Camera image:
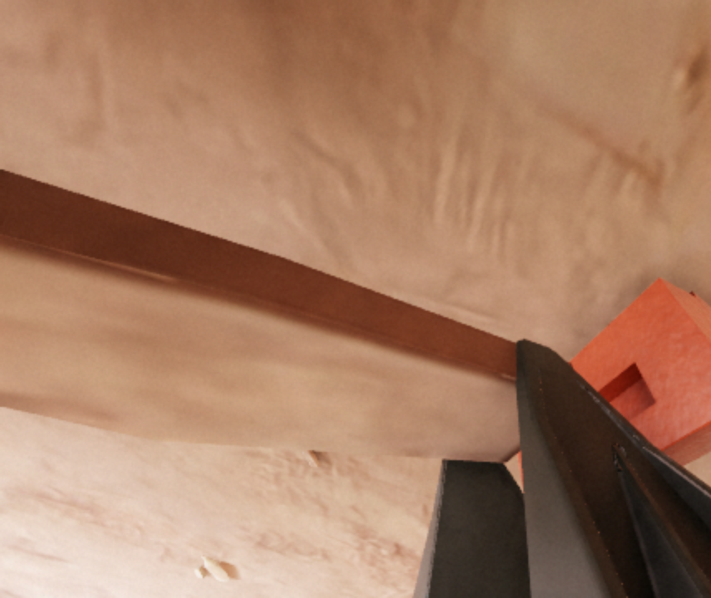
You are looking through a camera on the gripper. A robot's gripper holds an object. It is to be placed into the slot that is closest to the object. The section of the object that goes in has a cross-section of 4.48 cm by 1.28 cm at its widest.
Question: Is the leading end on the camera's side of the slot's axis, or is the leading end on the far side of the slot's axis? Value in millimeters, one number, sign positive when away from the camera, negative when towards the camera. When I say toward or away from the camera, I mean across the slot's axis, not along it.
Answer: -4
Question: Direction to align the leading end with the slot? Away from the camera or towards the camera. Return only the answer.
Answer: away
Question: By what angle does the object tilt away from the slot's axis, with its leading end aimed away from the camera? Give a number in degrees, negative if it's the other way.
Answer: -3
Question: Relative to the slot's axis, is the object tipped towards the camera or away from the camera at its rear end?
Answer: away
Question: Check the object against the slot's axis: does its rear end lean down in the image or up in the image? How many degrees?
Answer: up, 3°
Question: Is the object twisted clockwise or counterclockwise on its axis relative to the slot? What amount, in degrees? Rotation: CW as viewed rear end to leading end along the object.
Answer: counterclockwise, 1°
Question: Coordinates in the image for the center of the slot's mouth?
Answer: [600, 414]
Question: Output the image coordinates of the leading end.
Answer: [538, 415]
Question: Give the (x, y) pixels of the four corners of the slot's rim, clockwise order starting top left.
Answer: [559, 422], [634, 361], [656, 402], [569, 461]
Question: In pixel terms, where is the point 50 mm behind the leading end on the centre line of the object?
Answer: [385, 386]
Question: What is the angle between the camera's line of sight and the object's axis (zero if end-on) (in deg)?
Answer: 56°
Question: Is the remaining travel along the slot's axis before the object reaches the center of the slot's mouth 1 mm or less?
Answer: no
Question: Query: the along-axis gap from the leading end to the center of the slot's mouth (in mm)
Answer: 34 mm
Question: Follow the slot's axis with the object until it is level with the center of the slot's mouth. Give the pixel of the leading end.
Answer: [607, 424]
